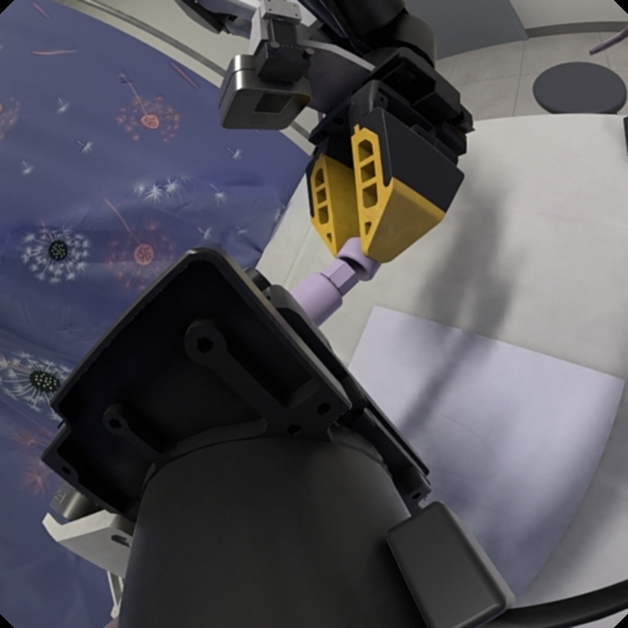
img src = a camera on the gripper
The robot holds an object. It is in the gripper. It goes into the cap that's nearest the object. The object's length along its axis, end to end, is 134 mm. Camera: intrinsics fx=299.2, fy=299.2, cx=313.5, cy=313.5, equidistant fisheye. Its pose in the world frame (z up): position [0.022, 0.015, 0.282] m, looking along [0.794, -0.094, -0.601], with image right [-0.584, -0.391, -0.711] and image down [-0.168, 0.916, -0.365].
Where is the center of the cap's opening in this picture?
[353, 268]
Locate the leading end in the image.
[346, 271]
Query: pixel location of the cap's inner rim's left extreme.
[338, 258]
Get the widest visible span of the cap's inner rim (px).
36 px
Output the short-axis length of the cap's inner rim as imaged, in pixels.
15 px
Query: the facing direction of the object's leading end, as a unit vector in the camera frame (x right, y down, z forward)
[0.72, -0.67, 0.18]
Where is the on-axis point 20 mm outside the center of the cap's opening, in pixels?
[332, 299]
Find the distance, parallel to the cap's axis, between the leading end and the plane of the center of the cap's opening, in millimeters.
3.7 mm
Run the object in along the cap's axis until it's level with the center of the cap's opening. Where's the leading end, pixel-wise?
[350, 266]
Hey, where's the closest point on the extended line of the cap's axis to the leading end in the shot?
[349, 274]
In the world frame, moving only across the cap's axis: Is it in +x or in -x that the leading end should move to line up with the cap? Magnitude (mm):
-x, 0.7 mm
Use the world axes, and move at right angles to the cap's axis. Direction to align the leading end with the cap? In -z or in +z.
-z
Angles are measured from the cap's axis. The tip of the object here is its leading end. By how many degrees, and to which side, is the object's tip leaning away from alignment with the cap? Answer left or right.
12 degrees, right
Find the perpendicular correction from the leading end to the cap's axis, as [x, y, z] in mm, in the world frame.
[-0.7, 0.5, -2.0]
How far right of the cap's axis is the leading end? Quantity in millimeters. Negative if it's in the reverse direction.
-2.1
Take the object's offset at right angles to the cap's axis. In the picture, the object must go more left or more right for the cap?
More right
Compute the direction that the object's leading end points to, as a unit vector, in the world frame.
[-0.17, -0.91, -0.38]
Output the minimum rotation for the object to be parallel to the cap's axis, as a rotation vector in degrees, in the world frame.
[-8, -2, 10]
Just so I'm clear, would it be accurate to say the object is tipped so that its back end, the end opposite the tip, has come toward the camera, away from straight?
No
